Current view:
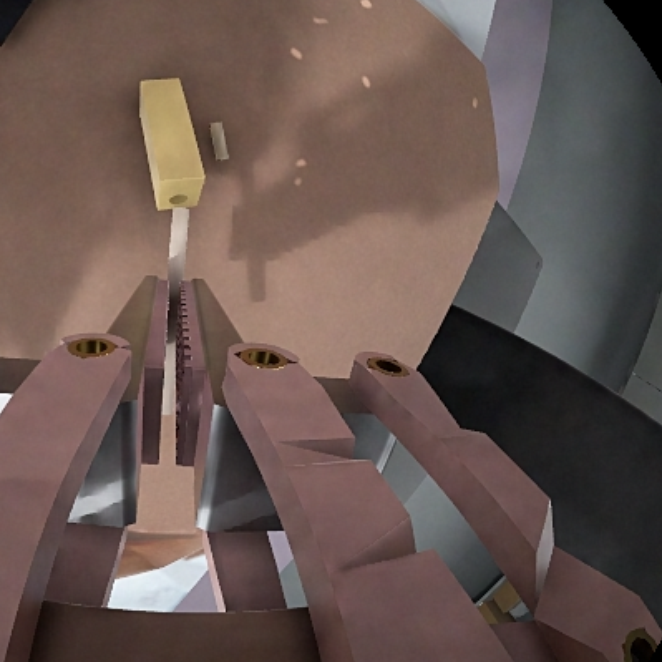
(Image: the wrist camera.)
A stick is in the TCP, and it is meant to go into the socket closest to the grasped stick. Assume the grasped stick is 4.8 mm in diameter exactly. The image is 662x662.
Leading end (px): x=181, y=209
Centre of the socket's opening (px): x=178, y=199
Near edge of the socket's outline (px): x=177, y=195
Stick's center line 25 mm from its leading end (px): x=174, y=291
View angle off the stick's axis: 75°
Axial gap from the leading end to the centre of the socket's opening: 3.5 mm
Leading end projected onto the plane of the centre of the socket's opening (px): x=179, y=199
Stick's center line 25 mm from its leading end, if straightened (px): x=196, y=287

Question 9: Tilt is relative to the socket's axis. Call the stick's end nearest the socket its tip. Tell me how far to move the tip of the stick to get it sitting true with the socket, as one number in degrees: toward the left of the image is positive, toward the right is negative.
15°

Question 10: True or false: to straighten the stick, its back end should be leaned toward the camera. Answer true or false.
true
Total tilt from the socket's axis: 19°
